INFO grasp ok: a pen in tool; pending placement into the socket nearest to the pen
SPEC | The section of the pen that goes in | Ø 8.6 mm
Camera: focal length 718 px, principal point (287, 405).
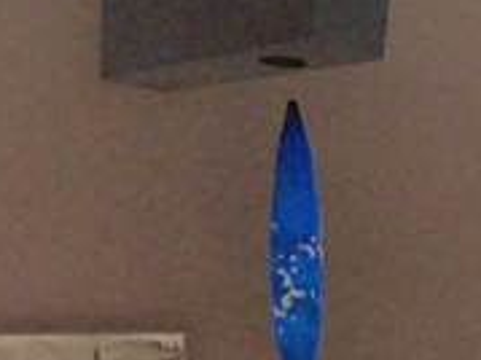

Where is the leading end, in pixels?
(292, 99)

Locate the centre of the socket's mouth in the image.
(282, 61)

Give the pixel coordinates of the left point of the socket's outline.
(257, 59)

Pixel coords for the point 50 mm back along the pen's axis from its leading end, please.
(296, 349)

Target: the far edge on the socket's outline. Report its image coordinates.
(282, 67)

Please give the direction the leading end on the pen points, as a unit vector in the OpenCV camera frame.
[-0.02, -0.97, -0.25]

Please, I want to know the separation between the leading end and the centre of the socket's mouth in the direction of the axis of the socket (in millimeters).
7.4 mm

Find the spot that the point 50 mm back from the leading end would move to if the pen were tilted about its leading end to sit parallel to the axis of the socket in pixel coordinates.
(274, 349)

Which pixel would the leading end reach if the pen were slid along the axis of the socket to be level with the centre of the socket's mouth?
(295, 58)

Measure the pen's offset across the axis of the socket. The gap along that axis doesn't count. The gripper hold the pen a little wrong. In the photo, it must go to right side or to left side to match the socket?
Left side

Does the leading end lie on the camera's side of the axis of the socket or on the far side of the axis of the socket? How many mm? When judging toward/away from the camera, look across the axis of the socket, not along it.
Hard to tell from this view: somewhere between 12.0 mm to the camera's side and 1.0 mm to the camera's side. I'd look again from closer, or from another side.
